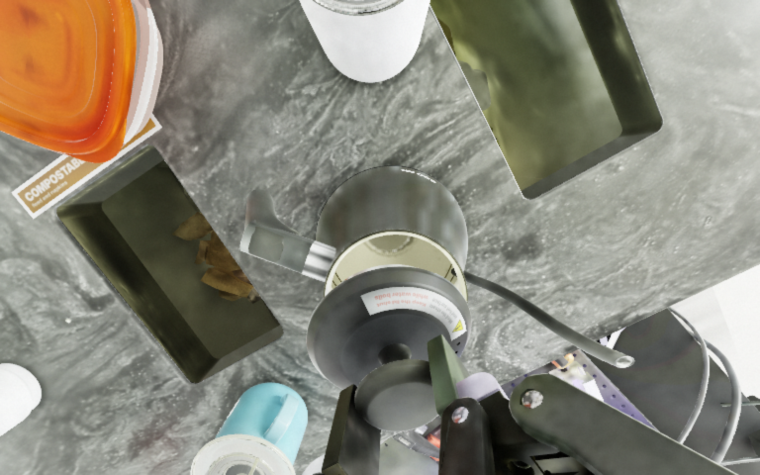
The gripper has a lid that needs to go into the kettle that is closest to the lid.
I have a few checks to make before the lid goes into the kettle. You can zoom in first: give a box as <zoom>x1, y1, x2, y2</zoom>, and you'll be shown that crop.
<zoom>230, 180, 500, 450</zoom>
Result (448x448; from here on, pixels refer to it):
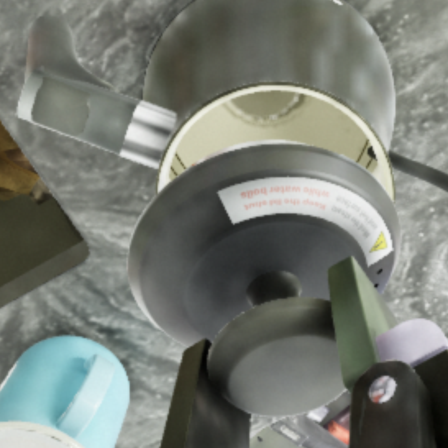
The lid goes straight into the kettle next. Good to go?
Not yet. Swing the lid's rear end 8 degrees to the left and 16 degrees nearer to the camera, pivoting on its leading end. Move the lid 5 mm to the right and 4 mm nearer to the camera. Then slide it straight in.
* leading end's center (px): [261, 232]
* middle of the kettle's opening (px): [274, 200]
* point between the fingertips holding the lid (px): [288, 334]
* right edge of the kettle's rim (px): [388, 196]
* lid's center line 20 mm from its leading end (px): [272, 283]
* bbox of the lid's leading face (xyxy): [148, 138, 368, 308]
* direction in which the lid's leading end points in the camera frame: [-0.13, -0.46, 0.88]
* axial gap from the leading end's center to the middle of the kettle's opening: 14 mm
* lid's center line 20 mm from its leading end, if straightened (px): [261, 267]
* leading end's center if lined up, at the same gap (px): [276, 219]
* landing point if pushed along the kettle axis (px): [261, 212]
